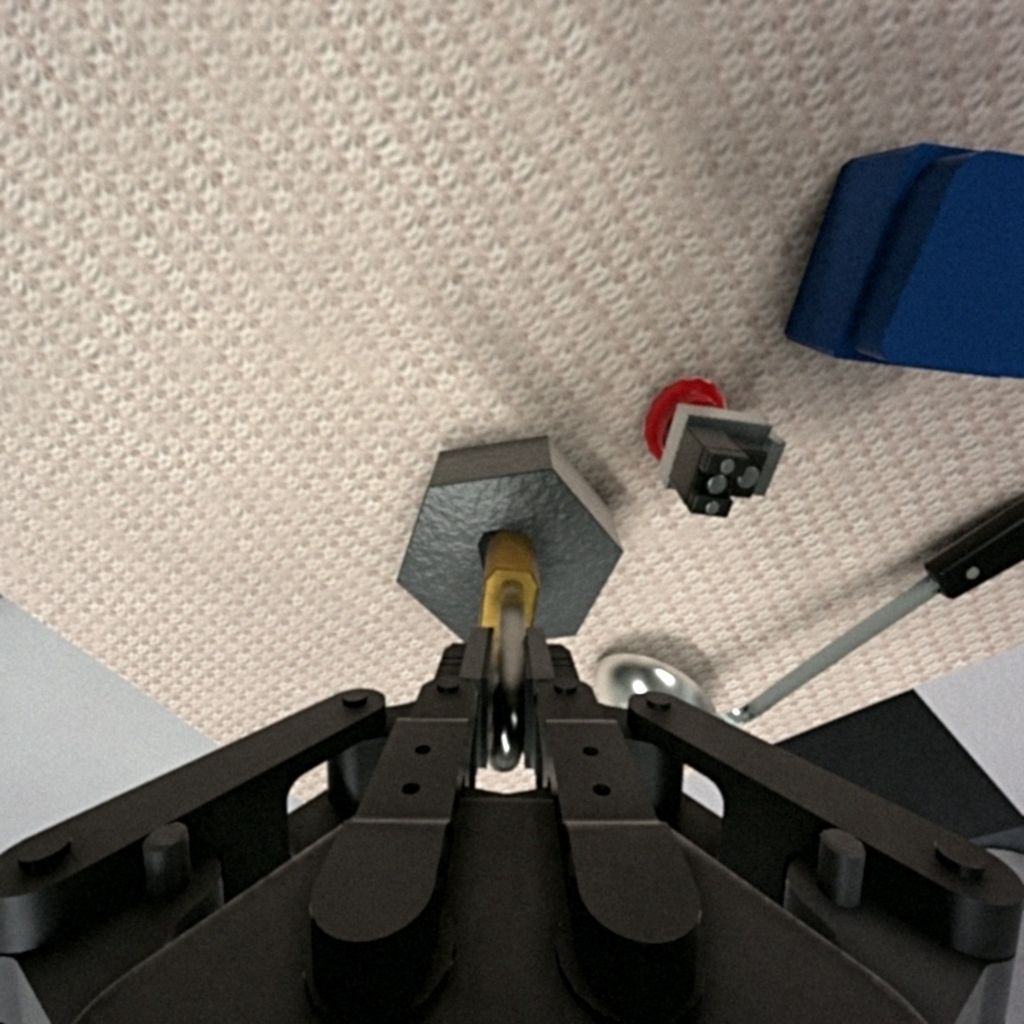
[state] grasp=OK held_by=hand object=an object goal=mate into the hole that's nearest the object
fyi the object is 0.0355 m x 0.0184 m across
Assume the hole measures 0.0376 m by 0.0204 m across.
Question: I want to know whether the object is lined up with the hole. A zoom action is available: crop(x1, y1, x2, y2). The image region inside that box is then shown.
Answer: crop(230, 410, 720, 900)
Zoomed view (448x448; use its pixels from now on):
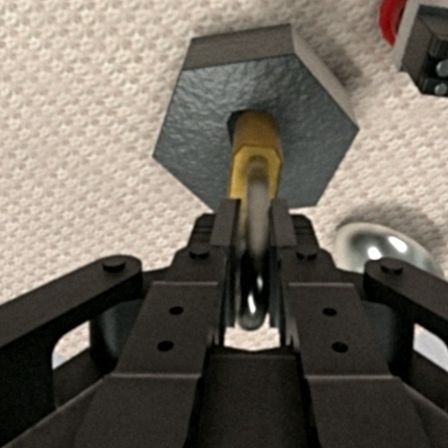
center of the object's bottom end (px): [253, 149]
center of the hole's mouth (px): [253, 144]
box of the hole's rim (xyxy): [226, 107, 279, 178]
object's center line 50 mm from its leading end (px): [253, 218]
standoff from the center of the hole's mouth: 8.1 mm
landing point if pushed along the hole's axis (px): [254, 138]
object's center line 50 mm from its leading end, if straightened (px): [251, 234]
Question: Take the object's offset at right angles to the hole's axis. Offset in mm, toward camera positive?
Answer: 3.1 mm
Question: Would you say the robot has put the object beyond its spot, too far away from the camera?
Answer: No
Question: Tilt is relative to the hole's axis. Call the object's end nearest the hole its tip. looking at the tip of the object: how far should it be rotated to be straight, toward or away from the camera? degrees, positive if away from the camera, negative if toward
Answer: -8°
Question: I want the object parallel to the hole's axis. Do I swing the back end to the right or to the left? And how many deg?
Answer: left, 1 degree
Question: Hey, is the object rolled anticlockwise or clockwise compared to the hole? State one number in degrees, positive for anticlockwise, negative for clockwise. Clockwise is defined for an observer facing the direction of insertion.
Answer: -17
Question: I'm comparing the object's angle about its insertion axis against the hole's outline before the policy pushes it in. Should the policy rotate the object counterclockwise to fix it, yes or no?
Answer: Yes.
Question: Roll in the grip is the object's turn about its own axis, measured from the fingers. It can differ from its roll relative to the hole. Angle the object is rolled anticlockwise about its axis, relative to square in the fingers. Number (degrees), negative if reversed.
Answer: -7
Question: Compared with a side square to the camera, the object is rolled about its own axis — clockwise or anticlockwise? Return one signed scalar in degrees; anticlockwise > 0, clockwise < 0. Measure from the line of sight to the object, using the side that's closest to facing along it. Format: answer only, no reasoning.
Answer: -7
